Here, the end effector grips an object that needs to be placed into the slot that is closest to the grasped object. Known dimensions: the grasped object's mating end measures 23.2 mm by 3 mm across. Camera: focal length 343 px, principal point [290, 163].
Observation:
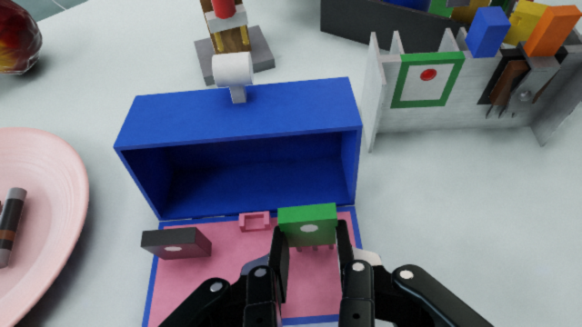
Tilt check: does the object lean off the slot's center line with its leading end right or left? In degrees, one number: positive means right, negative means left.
5
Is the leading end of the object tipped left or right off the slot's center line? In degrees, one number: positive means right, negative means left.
5
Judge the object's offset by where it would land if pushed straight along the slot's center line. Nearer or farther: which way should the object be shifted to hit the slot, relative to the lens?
Farther
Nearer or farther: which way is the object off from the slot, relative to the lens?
Nearer
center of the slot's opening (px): [320, 242]
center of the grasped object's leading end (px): [315, 250]
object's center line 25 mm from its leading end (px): [312, 235]
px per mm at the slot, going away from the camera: 1.5
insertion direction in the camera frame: [0.06, 0.56, 0.83]
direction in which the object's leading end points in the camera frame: [0.15, 0.56, 0.82]
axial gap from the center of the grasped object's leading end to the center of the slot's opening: 1.4 mm
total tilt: 5 deg
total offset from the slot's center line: 6.5 mm
